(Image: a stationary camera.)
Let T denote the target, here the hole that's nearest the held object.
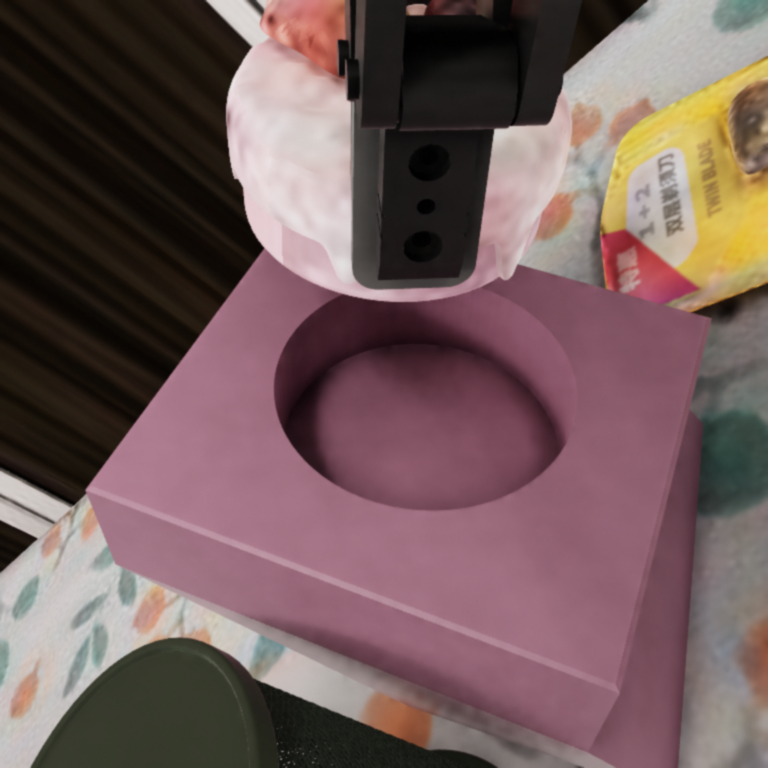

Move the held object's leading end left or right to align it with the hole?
right

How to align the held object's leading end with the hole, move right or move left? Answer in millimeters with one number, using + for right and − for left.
9.4

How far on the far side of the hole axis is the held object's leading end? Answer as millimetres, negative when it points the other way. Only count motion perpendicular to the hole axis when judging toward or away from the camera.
18.5

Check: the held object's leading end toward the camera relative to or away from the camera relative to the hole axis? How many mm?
away, 18.5 mm

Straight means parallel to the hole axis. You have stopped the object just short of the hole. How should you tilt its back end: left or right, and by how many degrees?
Left, 2°

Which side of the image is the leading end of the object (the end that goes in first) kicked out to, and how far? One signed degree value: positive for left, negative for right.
2°

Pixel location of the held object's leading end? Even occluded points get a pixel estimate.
(392, 205)

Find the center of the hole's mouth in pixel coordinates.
(425, 382)

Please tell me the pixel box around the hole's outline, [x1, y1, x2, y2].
[274, 278, 577, 509]

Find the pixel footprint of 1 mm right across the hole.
4.4

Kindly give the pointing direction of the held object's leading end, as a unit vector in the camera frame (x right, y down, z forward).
[-0.06, 0.66, 0.75]

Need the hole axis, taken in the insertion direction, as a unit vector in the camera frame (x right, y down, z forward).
[-0.02, 0.65, 0.76]

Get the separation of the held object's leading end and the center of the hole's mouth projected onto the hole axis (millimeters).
35.3 mm
